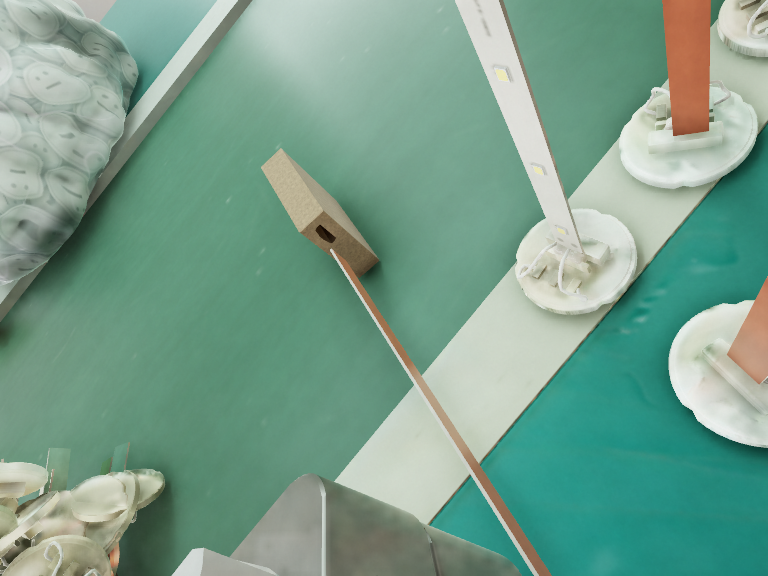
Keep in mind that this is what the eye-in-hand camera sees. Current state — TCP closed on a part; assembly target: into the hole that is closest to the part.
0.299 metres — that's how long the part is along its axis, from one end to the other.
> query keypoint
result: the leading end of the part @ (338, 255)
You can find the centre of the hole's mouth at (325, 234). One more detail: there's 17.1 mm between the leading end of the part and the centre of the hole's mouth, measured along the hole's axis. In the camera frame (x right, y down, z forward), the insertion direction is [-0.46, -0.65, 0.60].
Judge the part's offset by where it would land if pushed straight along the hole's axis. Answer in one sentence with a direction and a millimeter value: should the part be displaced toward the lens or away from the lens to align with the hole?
It should be displaced 3.1 mm away from the lens.
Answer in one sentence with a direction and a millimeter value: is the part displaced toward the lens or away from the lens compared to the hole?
It is displaced 3.1 mm toward the lens.
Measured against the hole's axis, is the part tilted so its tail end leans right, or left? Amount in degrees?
left, 1°
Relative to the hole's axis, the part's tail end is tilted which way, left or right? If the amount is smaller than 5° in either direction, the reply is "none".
none
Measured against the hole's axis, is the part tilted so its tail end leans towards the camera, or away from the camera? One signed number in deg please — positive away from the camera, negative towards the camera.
-5
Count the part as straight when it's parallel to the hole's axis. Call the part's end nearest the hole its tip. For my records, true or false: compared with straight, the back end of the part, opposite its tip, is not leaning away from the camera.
True
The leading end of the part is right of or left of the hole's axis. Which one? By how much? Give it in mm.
left, 0.1 mm
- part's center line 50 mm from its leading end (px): (390, 342)
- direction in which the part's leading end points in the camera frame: [-0.41, -0.62, 0.67]
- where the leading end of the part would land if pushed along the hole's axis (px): (322, 230)
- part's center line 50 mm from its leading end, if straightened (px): (397, 346)
